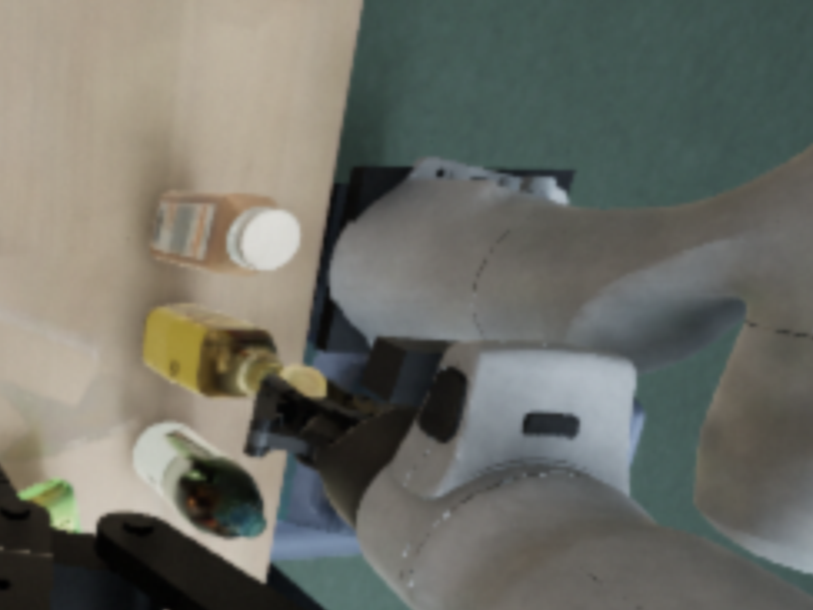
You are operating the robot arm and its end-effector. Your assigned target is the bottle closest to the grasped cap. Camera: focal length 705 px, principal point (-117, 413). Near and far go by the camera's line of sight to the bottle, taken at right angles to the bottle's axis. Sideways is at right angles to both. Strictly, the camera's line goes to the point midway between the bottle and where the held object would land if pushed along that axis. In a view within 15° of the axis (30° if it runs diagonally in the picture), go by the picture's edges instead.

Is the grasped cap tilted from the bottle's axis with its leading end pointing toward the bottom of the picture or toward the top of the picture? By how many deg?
Hard to tell from this view: somewhere between 13° up and 18° down. I'd look again from closer, or from another side.

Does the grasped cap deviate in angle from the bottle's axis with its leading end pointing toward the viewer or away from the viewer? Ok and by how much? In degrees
Unclear from this view: probably between 5° toward and 26° away. A closer look or another angle would help.

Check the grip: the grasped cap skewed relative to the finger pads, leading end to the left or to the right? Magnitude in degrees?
Unclear from this view: probably between 9° left and 28° right. A closer look or another angle would help.

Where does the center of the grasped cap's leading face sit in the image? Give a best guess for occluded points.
(295, 385)

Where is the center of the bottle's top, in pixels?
(271, 380)

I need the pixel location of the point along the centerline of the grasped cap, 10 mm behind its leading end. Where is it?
(302, 386)

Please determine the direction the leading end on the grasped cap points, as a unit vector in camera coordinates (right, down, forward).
[0.06, -0.10, 0.99]

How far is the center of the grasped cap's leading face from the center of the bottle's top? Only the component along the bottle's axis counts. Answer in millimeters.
Hard to tell from this far: probably 9 to 70 mm. A closer look would settle it.

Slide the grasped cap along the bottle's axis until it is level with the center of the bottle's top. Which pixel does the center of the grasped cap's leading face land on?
(272, 375)

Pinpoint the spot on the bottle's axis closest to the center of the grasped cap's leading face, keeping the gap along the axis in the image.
(294, 390)
